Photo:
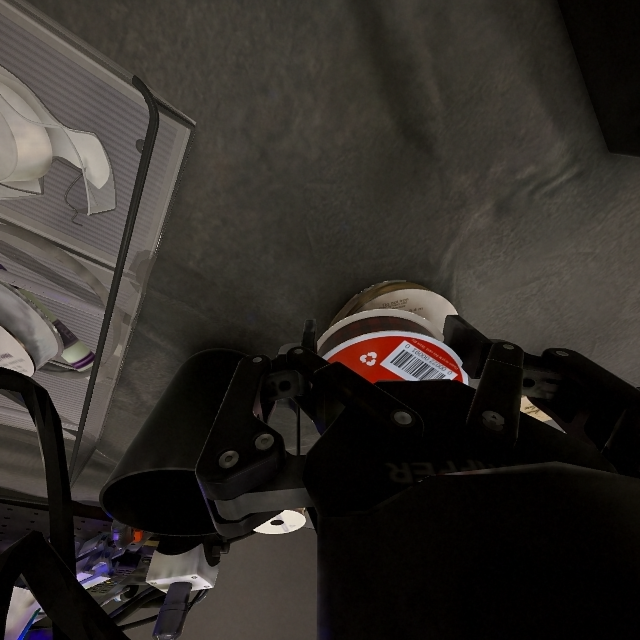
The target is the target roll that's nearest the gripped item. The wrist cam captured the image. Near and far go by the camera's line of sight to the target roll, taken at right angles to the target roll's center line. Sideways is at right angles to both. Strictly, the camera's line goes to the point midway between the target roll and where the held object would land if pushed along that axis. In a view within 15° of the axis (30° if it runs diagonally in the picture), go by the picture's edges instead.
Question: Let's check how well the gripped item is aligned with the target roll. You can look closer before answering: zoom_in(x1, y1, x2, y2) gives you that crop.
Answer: zoom_in(230, 170, 500, 440)
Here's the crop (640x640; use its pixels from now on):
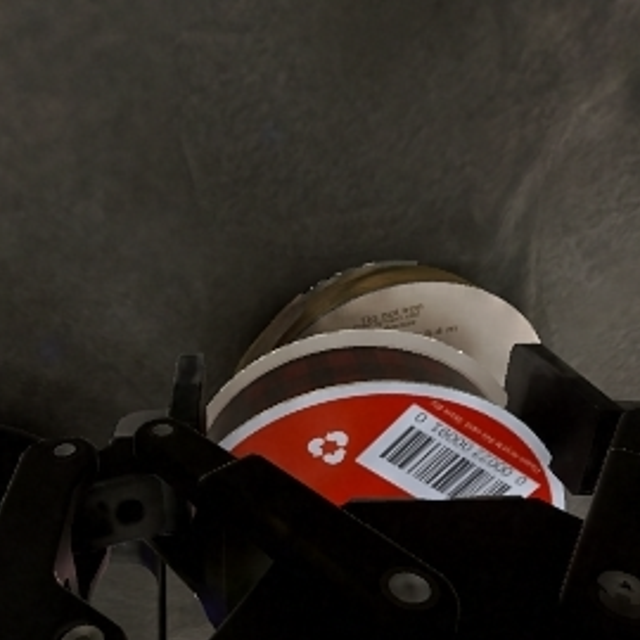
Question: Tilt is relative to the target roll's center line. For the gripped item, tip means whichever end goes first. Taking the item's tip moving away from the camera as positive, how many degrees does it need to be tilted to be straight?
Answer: -5°
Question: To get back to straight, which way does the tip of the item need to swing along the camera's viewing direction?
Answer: Toward the camera
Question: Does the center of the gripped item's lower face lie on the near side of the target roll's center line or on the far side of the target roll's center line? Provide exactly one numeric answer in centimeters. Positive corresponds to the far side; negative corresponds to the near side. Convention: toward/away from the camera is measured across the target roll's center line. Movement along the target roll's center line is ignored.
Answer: -0.43
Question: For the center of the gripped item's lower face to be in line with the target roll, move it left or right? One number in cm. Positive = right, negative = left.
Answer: 0.80
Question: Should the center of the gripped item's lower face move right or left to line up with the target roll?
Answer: right
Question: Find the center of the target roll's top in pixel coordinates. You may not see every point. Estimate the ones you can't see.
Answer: (355, 428)
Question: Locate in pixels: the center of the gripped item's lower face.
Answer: (349, 478)
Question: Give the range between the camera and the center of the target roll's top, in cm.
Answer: 20.3 cm
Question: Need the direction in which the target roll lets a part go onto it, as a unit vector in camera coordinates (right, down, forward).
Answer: [-0.07, -0.52, 0.85]
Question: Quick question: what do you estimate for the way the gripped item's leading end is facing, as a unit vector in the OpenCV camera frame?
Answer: [0.02, -0.47, 0.88]
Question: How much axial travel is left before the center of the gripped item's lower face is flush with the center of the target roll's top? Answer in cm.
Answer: 2.40 cm
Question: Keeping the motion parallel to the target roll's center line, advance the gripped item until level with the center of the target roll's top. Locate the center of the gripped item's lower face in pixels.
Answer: (329, 427)
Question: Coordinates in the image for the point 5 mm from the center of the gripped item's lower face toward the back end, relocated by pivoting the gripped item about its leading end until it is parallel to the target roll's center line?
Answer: (353, 490)
